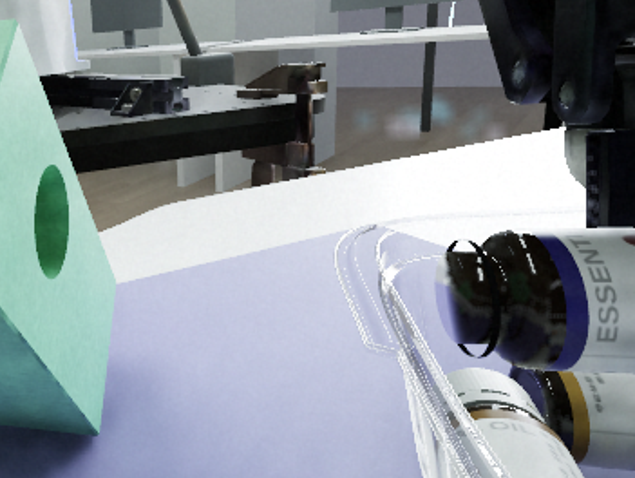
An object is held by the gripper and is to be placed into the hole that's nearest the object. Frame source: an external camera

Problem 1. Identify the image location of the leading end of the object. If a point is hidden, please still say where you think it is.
x=452, y=297
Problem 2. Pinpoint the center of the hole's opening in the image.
x=53, y=221
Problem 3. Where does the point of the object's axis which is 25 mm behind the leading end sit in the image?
x=620, y=299
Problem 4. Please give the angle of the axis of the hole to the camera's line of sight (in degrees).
72°
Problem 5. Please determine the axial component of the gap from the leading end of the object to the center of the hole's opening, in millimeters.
75.3 mm
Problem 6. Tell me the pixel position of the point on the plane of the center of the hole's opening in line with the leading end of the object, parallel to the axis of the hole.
x=51, y=282
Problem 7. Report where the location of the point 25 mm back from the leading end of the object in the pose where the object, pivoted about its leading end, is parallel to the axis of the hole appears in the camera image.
x=626, y=303
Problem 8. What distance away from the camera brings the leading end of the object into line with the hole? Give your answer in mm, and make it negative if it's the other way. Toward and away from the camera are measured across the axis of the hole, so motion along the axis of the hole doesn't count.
0.7
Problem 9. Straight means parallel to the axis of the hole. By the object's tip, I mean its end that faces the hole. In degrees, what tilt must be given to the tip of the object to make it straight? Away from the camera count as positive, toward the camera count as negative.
+4°
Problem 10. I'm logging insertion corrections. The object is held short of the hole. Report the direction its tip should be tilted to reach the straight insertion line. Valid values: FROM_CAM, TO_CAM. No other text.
FROM_CAM
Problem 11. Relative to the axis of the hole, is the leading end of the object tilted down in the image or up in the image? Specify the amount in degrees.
Down, 1°
